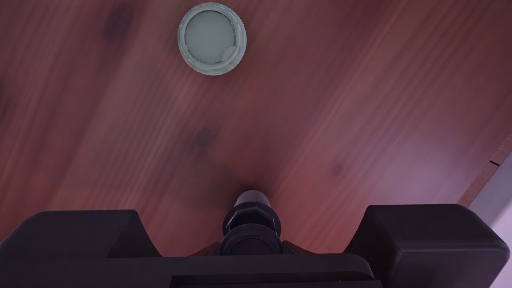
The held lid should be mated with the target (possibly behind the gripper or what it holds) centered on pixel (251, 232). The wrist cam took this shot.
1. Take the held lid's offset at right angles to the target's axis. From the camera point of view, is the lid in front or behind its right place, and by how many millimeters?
Behind, 7.1 mm
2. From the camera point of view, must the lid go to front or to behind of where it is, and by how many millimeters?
To front, 7.1 mm
